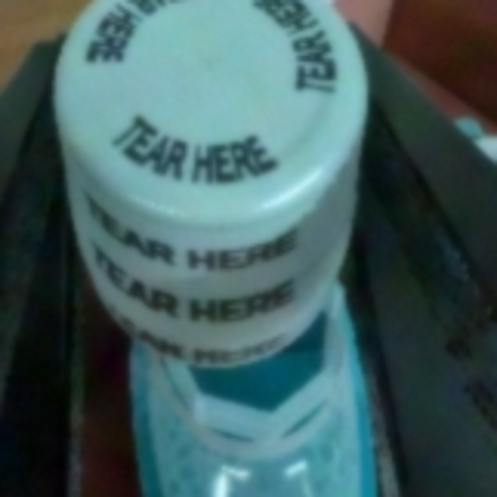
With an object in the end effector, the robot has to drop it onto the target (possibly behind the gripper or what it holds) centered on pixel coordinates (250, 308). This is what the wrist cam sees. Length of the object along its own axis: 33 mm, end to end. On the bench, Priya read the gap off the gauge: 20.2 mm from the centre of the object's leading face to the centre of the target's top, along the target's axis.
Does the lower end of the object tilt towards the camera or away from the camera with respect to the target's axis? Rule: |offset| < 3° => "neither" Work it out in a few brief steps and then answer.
If it were straight, the object would be seen about 20° from end-on
It's seen about 26° from end-on
Its back end leans 26 - 20 = 6° away from the camera, so its lower end points towards the camera
Answer: towards

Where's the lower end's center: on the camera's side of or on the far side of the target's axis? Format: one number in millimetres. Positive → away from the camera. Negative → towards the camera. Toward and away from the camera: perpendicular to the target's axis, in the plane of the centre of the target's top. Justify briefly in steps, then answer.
Lower end at [212, 222], target at [250, 308]
Gap along the axis ≈ 20.2 mm
Pushed straight on, it lands at [214, 278]
Its miss has a component of 28.2 px away from the camera
Scale that way ≈ 8.01 px/mm
Offset = 28.2 / 8.01 = 3.5 mm
Answer: 3.5
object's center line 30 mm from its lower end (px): [209, 77]
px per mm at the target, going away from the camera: 8.2
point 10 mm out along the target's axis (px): [252, 284]
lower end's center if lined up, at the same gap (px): [254, 255]
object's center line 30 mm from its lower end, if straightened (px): [210, 101]
